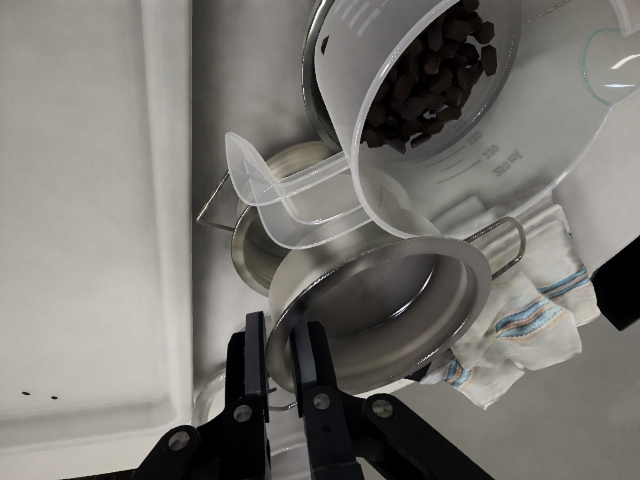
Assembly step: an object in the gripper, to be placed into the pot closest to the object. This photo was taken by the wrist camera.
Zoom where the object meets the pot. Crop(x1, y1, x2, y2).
crop(200, 90, 540, 430)
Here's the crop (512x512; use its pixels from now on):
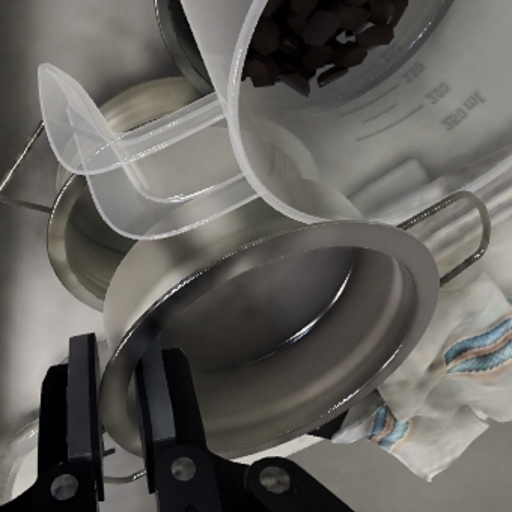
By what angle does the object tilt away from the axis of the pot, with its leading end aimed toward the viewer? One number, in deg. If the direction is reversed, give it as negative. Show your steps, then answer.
If it were straight, the object would be seen about 53° from end-on
It's seen about 52° from end-on
Its back end leans 53 - 52 = 1° toward the viewer, so its leading end points away from the viewer
Answer: -1
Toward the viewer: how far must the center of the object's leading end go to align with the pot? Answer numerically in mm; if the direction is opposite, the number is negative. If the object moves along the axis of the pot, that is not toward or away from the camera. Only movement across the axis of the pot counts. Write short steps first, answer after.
Leading end at (236, 286), pot at (190, 233)
Gap along the axis ≈ 30.5 mm
Pushed straight in, it lands at (209, 221)
Its miss has a component of 4.2 px toward the viewer
Scale that way ≈ 2.0 px/mm
Offset = 4.2 / 2.0 = 2.1 mm
Answer: -2.1
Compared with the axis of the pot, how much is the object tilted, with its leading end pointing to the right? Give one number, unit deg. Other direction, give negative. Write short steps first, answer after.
Leading end at (236, 286)
30 mm back along its center line: (278, 364)
If it were straight, that would be at (270, 368)
The difference has a component of 9.1 px to the right
At about 3.69 px/mm, that's 9.1 / 3.69 = 2.5 mm
Its back end leans asin(2.5 / 30) = 5° that way, so its leading end points to the left
Answer: -5
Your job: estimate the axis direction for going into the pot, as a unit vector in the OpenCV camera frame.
[-0.23, -0.67, 0.71]
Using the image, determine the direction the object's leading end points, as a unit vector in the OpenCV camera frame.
[-0.31, -0.63, 0.72]
